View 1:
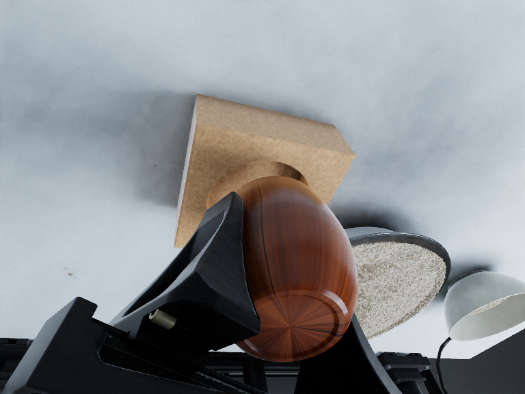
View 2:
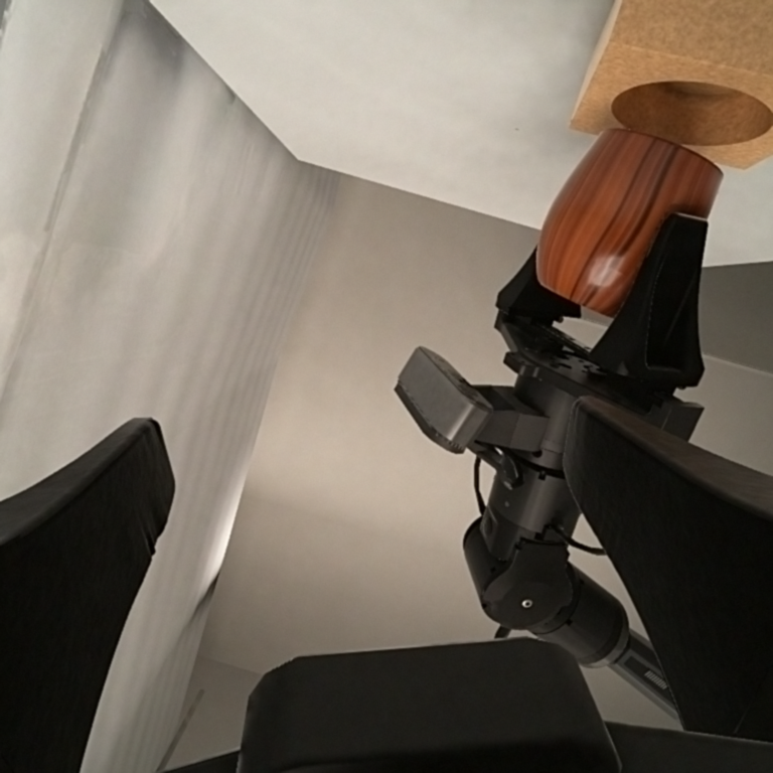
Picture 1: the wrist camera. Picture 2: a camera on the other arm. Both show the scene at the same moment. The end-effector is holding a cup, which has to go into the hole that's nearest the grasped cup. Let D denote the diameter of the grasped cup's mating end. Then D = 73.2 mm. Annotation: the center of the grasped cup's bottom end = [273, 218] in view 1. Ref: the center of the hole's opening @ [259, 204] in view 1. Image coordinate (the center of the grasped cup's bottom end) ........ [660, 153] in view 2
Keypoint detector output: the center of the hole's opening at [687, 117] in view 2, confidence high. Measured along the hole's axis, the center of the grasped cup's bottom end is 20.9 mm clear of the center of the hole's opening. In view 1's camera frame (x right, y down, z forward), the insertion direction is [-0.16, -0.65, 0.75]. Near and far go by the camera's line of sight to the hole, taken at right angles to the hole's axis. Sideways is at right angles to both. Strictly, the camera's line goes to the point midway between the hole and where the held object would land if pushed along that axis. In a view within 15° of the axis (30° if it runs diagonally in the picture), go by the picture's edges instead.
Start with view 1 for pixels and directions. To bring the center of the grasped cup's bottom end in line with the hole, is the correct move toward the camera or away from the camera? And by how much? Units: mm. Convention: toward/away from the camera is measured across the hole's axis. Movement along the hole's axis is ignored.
away, 4.1 mm
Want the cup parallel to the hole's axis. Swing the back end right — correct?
yes
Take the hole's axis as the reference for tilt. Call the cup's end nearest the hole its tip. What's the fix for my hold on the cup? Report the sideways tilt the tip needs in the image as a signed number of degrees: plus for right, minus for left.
-4°
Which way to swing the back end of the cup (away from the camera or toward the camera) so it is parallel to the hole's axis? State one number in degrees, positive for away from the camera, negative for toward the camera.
12
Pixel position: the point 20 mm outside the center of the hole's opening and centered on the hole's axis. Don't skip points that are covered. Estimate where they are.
[264, 224]
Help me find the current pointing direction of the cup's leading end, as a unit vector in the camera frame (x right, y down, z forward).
[-0.06, -0.50, 0.87]
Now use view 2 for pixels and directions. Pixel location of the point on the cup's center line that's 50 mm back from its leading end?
[608, 247]
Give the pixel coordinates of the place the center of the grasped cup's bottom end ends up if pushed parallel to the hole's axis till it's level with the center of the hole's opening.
[676, 110]
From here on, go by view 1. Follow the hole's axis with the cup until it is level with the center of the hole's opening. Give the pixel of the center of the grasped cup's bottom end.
[267, 198]
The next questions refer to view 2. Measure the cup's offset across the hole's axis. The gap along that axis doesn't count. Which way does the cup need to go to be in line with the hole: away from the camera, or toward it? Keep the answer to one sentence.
It needs to go away from the camera.
